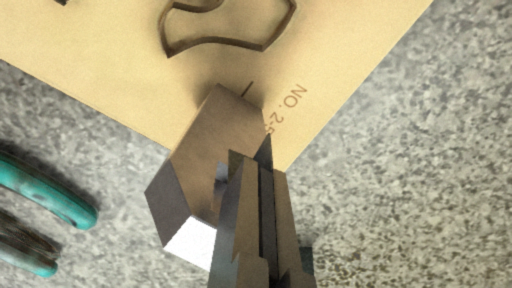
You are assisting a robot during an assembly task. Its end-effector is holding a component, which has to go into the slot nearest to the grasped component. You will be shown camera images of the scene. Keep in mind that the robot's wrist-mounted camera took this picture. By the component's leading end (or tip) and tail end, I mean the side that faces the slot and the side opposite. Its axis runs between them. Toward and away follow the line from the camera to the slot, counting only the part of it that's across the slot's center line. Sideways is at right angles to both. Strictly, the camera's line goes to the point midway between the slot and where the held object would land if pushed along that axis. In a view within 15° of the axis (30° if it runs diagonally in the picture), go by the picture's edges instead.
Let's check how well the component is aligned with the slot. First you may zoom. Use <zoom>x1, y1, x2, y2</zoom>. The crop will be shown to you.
<zoom>140, 90, 320, 270</zoom>
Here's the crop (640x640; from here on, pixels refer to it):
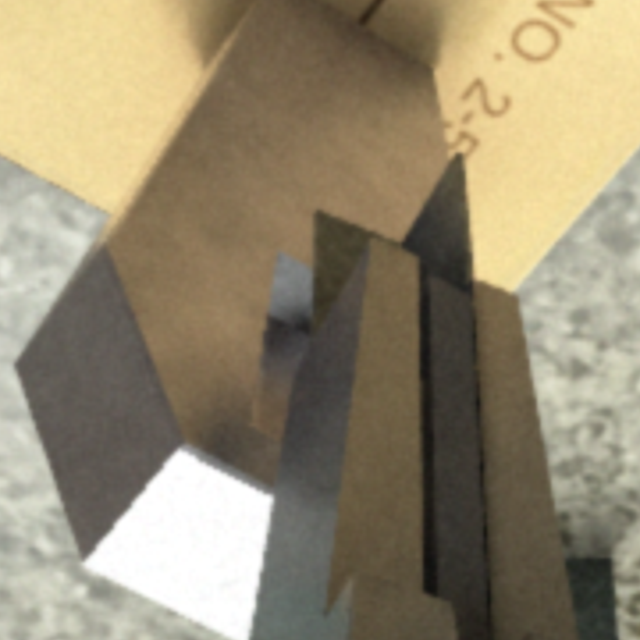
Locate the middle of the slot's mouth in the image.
[315, 360]
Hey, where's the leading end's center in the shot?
[360, 312]
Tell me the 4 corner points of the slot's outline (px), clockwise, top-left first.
[277, 249], [371, 302], [355, 482], [249, 425]
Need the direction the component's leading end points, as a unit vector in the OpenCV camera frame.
[-0.45, 0.76, 0.47]
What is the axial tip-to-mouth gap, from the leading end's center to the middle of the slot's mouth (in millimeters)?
11.5 mm
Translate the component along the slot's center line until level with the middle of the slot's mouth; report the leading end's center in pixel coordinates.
[290, 395]
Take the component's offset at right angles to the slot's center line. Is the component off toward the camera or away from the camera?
toward the camera
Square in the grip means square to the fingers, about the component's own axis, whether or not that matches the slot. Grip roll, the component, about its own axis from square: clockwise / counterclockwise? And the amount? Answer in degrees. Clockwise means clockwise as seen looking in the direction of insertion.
Counterclockwise, 0.9°
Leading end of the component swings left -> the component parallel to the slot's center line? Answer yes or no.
Yes
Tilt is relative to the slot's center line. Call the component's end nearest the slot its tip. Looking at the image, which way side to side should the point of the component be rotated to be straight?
Left
